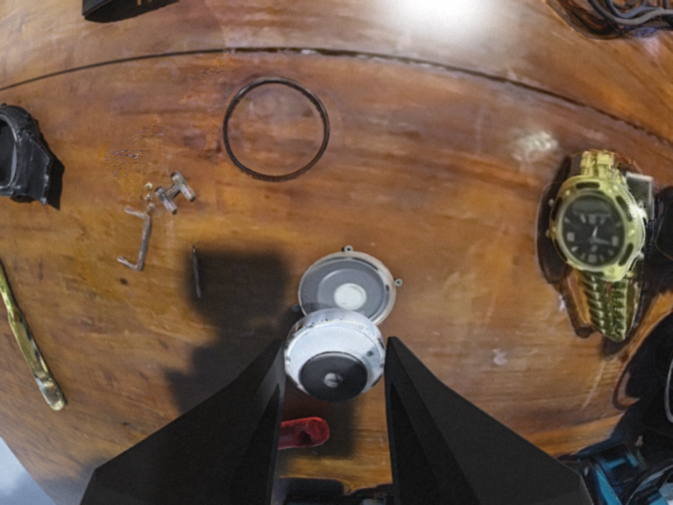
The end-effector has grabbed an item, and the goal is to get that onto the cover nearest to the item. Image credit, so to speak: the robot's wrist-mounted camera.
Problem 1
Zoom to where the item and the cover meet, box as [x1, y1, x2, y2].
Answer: [220, 210, 420, 410]
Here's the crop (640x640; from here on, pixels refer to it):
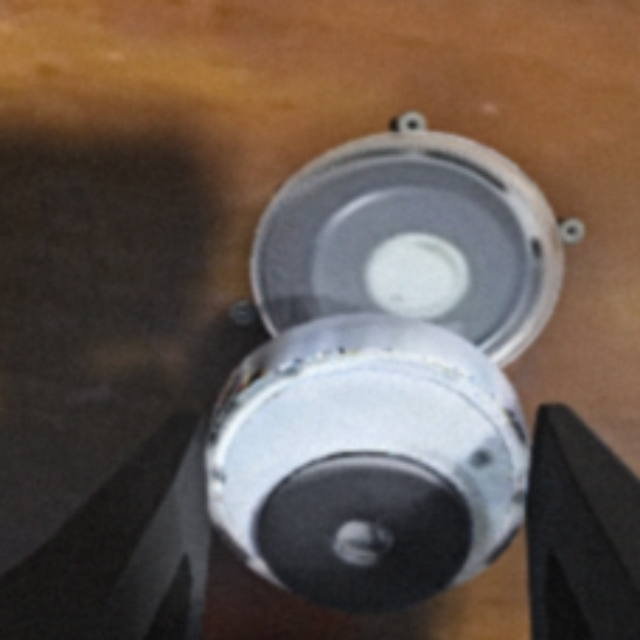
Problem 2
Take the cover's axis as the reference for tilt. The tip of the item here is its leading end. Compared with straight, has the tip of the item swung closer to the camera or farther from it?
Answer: farther
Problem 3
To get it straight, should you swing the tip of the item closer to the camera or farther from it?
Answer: closer
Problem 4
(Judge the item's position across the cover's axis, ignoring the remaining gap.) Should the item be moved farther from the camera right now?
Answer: No
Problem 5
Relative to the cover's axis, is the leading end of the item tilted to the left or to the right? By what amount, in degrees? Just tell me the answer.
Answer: 1° left
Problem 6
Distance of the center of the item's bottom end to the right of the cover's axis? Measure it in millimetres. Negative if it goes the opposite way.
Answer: -5.4
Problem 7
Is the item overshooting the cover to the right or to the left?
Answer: left
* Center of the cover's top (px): (414, 285)
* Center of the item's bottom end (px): (368, 450)
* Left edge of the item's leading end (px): (210, 447)
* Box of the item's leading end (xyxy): [211, 313, 526, 566]
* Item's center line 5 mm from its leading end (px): (367, 477)
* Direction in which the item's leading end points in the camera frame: [0.00, -0.34, 0.94]
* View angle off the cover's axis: 30°
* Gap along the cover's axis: 32.6 mm
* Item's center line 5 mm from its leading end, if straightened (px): (367, 479)
